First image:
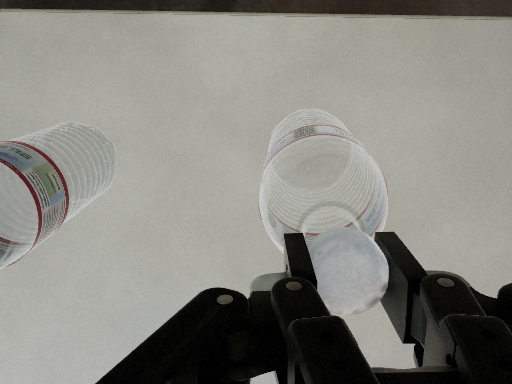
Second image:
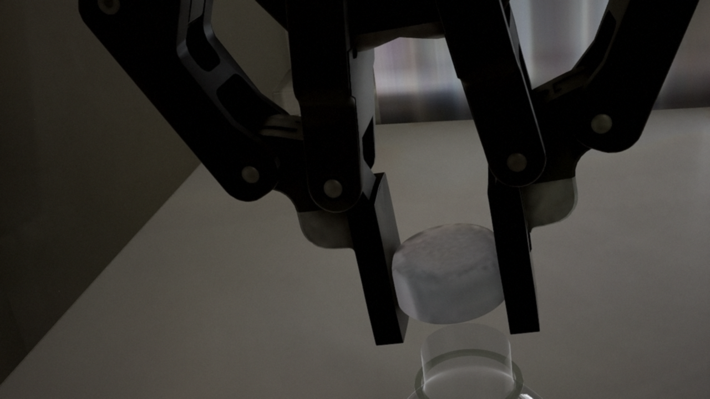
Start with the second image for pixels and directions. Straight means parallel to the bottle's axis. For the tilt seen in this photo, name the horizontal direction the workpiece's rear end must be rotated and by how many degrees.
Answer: Right, 5°
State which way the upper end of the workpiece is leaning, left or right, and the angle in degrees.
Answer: Left, 5 degrees
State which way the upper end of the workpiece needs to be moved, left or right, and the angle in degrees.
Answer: Right, 5 degrees
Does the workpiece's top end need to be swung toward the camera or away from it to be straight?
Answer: The top end needs to be swung away from the camera.
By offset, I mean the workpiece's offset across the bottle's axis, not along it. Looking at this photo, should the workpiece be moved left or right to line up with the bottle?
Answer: It should be moved right.
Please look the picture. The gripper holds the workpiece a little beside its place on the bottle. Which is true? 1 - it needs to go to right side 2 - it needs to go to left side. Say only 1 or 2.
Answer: 1
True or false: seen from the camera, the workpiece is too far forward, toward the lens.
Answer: False
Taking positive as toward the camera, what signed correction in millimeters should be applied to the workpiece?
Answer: +1.7 mm
